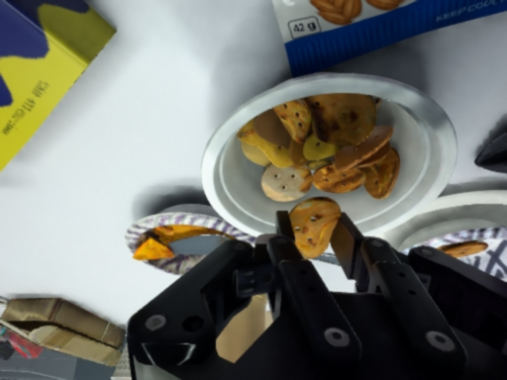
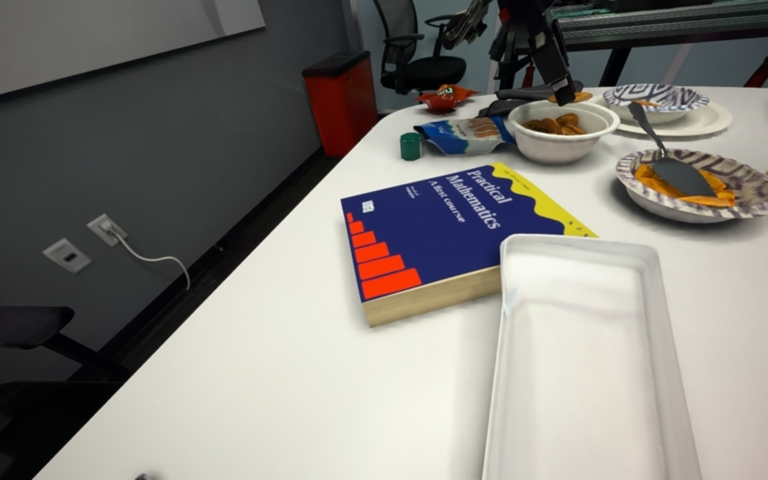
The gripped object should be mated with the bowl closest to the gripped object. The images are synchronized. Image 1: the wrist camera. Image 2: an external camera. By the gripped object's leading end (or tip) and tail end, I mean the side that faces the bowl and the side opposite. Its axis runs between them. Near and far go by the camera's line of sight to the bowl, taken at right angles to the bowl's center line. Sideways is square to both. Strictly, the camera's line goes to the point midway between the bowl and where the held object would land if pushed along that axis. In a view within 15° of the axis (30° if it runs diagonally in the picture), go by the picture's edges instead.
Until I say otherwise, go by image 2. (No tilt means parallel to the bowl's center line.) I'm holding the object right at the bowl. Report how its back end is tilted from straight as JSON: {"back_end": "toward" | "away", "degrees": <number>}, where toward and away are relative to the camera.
{"back_end": "toward", "degrees": 6}

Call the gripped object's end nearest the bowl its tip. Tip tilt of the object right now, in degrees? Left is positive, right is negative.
-6°

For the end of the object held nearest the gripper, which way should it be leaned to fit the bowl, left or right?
right

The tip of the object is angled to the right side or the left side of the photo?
It is angled to the right side.

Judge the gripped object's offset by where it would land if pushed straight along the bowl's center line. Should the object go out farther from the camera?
Yes

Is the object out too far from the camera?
No

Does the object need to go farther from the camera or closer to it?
Farther from the camera, by 10 mm.

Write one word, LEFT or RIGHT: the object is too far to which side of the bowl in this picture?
RIGHT

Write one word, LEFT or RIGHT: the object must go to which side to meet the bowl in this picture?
LEFT
